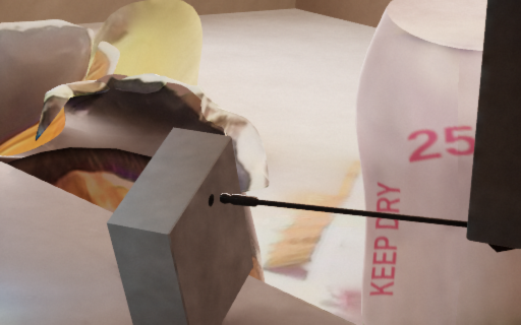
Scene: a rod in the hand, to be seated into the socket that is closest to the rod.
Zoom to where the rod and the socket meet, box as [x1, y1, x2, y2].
[170, 120, 310, 260]
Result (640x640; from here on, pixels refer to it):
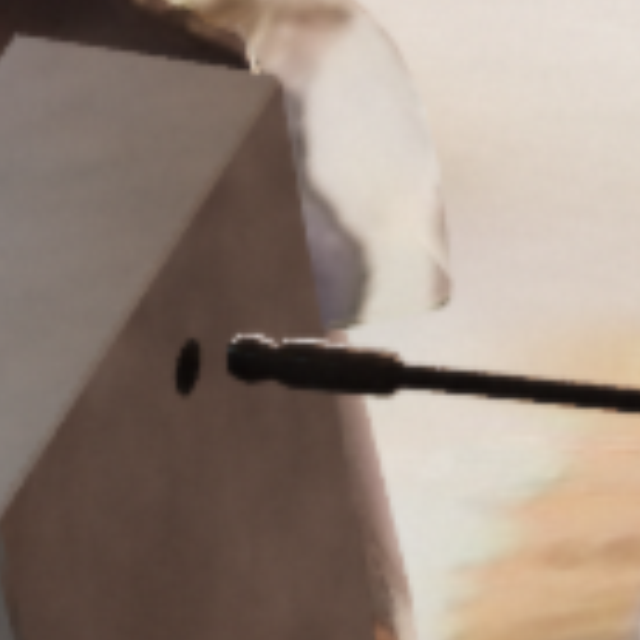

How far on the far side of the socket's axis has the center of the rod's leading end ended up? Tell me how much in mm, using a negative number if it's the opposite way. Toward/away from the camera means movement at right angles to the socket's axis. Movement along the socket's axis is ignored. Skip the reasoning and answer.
-7.0

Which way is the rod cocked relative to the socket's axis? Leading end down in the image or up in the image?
Down
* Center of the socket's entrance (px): [188, 367]
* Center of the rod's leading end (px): [229, 357]
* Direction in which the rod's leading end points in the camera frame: [-0.93, -0.09, 0.36]
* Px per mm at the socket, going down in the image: 12.8
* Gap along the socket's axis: 6.2 mm
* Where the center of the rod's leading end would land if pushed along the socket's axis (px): [155, 344]
